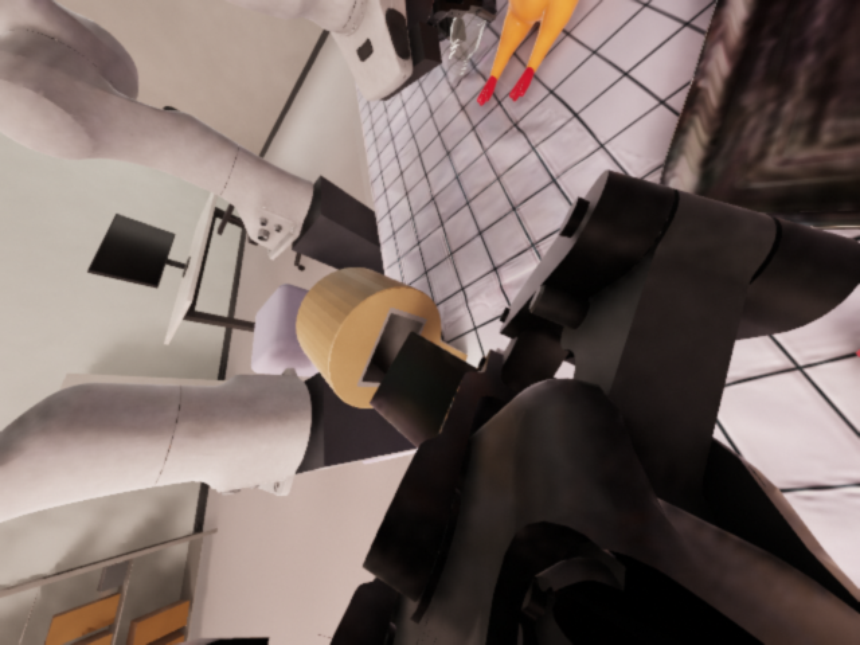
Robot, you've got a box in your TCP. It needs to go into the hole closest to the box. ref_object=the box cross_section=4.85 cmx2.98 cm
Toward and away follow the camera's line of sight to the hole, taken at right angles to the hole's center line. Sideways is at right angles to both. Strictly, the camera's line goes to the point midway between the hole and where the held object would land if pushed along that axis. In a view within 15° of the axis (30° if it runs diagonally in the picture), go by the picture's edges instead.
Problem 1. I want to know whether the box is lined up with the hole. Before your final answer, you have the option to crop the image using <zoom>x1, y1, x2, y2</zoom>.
<zoom>260, 260, 460, 460</zoom>
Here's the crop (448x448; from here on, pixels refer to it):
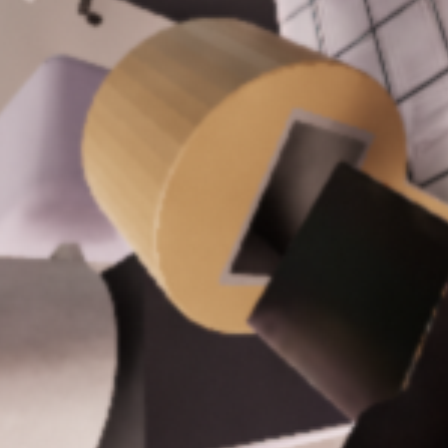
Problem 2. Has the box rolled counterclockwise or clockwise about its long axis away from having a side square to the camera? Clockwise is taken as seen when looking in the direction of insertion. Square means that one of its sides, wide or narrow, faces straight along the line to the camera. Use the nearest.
Counterclockwise
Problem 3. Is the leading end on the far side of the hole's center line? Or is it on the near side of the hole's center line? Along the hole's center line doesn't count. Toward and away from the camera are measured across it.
Near side
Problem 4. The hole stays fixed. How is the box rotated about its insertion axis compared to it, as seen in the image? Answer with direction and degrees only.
clockwise 10.2 degrees
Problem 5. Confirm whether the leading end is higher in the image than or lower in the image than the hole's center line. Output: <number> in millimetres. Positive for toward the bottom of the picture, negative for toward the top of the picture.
6.1
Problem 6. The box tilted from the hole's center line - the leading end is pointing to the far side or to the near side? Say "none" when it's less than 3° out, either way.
Near side
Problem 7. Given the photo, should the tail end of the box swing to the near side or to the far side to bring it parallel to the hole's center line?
Near side
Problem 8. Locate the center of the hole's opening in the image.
(301, 204)
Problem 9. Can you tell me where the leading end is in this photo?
(323, 249)
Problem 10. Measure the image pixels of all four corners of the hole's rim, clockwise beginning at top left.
(295, 118), (367, 142), (306, 278), (228, 273)
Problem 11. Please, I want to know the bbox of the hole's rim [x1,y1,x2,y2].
[228, 118, 367, 278]
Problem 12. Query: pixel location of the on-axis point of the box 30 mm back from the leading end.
(404, 306)
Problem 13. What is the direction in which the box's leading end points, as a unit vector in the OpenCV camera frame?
[-0.72, -0.36, 0.59]
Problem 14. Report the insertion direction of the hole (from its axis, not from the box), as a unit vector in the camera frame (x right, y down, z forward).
[-0.65, -0.35, 0.67]
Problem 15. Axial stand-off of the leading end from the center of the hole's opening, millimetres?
21.2 mm
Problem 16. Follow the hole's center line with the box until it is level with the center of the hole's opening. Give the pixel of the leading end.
(282, 216)
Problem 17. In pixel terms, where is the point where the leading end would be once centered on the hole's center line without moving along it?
(343, 236)
